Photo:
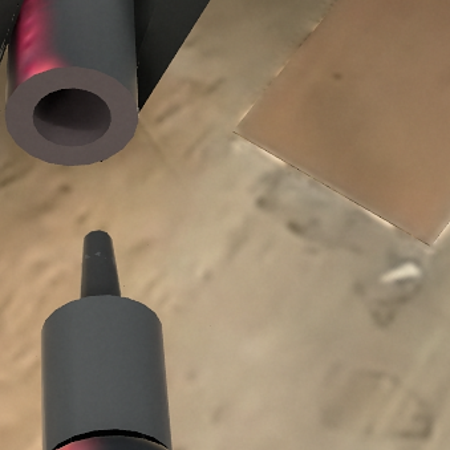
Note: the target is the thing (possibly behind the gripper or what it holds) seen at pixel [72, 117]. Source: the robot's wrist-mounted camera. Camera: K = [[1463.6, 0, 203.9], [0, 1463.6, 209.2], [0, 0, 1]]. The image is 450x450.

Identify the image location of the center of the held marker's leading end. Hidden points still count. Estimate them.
(97, 237)

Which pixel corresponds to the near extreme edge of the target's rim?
(71, 87)

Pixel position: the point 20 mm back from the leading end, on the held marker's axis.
(105, 398)

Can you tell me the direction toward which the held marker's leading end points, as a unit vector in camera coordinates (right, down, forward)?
[-0.08, -0.73, 0.68]

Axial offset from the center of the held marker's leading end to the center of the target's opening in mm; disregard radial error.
23.4 mm

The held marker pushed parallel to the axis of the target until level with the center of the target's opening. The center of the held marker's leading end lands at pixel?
(95, 87)

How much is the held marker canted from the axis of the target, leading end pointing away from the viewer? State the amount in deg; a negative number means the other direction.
-1

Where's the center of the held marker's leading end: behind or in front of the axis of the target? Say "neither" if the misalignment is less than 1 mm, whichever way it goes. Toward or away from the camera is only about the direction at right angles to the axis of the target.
in front

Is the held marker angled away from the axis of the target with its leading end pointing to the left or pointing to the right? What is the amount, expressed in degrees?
left, 1°

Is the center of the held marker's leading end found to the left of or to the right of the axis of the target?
right

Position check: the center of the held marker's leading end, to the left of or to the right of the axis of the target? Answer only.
right

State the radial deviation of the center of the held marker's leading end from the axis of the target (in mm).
5.4 mm
